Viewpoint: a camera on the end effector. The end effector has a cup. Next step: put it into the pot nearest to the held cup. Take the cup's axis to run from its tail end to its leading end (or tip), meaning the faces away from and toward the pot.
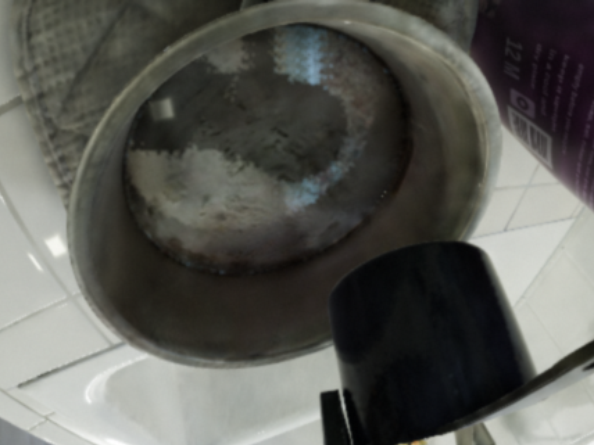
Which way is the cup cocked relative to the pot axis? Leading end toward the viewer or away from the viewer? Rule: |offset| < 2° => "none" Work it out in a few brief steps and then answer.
If it were straight, the cup would be seen about 61° from end-on
It's seen about 67° from end-on
Its tail end leans 67 - 61 = 6° away from the viewer, so its leading end points toward the viewer
=> toward
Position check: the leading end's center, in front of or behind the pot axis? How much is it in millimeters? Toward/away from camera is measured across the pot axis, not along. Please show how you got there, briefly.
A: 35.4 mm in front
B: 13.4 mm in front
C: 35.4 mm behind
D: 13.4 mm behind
Leading end at (408, 283), pot at (314, 241)
Gap along the axis ≈ 15.0 mm
Pushed straight in, it lands at (392, 258)
Its miss has a component of 54.1 px away from the viewer
Scale that way ≈ 1.53 px/mm
Offset = 54.1 / 1.53 = 35.4 mm
=> C
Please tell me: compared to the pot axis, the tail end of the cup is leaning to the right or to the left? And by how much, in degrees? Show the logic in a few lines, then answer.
Leading end at (408, 283)
50 mm back along its center line: (443, 400)
If it were straight, that would be at (473, 385)
The difference has a component of 32.4 px to the left
At about 2.68 px/mm, that's 32.4 / 2.68 = 12.1 mm
Its tail end leans asin(12.1 / 50) = 14° that way, so its leading end points to the right
=> left, 14°
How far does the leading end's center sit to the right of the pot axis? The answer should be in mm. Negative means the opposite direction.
22.5
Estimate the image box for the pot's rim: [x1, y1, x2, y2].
[85, 15, 492, 361]
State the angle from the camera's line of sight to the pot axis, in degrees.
48°
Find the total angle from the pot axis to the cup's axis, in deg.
15°
